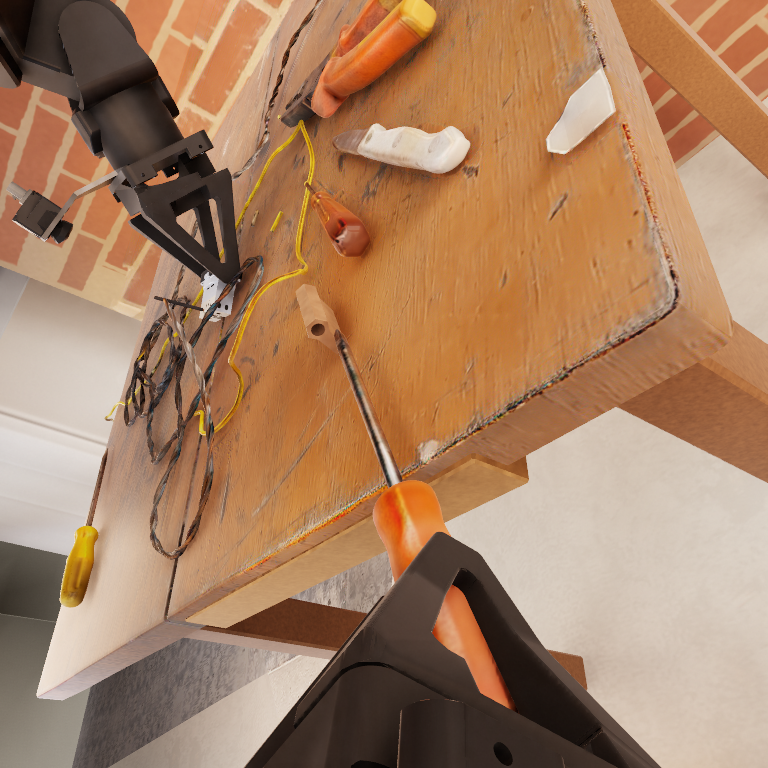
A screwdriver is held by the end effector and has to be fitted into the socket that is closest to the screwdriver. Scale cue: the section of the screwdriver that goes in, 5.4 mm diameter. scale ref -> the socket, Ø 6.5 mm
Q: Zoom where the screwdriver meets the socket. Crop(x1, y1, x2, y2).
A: crop(290, 290, 390, 390)
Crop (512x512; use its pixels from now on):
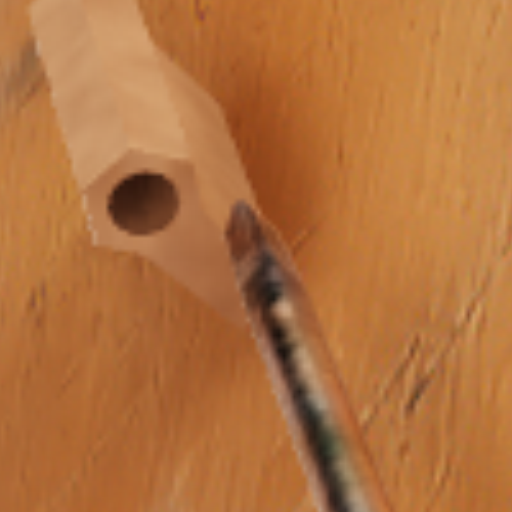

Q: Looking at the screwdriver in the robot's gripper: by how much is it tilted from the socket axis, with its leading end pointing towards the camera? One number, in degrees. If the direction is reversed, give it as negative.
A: 1

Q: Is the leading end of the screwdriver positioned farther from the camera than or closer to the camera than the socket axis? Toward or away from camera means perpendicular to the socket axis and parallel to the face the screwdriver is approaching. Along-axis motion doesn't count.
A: Closer

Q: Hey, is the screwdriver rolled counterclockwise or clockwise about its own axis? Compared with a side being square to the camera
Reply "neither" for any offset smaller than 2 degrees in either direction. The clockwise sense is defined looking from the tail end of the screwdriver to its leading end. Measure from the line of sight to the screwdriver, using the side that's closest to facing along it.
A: Counterclockwise

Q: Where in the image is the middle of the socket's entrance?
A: (144,203)

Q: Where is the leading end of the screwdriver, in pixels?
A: (239,204)

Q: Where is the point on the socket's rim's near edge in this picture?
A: (133,173)

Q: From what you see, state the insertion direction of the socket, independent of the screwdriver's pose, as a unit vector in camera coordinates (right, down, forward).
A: [-0.24, -0.56, 0.79]

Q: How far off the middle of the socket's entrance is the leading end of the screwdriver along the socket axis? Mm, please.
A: 11 mm

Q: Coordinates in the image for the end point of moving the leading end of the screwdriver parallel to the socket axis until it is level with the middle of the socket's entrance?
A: (217,143)
